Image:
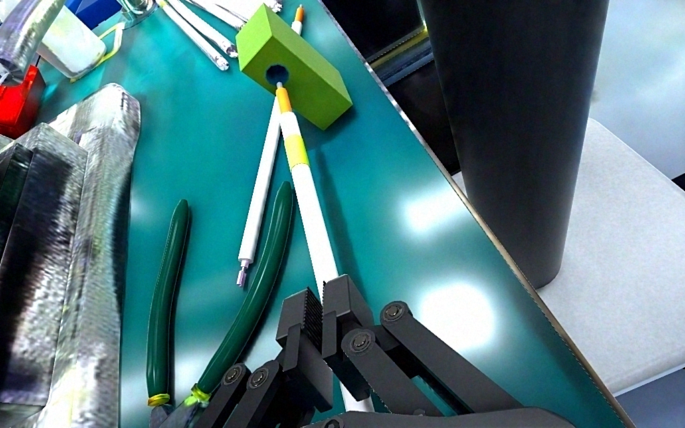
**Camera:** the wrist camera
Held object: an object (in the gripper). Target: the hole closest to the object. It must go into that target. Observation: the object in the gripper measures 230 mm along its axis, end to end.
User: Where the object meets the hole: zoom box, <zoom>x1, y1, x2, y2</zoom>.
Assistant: <zoom>230, 30, 330, 130</zoom>
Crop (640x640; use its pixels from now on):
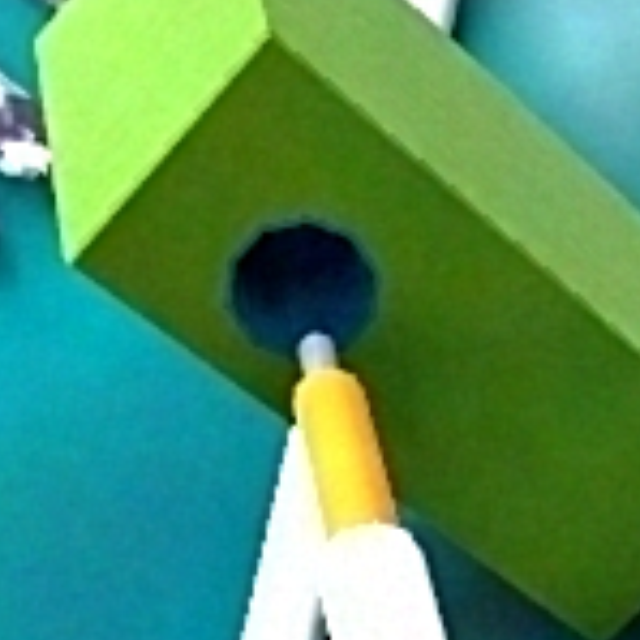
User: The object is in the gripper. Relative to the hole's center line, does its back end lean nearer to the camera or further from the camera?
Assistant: further
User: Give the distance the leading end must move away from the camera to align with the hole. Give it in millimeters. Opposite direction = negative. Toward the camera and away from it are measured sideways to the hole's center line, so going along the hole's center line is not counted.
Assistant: -4
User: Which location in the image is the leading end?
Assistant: (315, 345)
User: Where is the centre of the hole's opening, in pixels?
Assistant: (303, 290)
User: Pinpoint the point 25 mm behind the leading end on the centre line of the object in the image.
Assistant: (369, 562)
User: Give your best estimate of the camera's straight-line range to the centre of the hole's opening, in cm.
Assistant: 19.7 cm
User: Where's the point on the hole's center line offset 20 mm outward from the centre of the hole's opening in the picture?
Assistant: (340, 444)
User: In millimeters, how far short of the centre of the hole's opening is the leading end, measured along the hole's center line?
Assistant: 1 mm
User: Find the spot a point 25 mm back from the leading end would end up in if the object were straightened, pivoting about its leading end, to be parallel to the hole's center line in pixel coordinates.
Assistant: (363, 544)
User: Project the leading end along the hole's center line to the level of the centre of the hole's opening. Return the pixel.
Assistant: (312, 334)
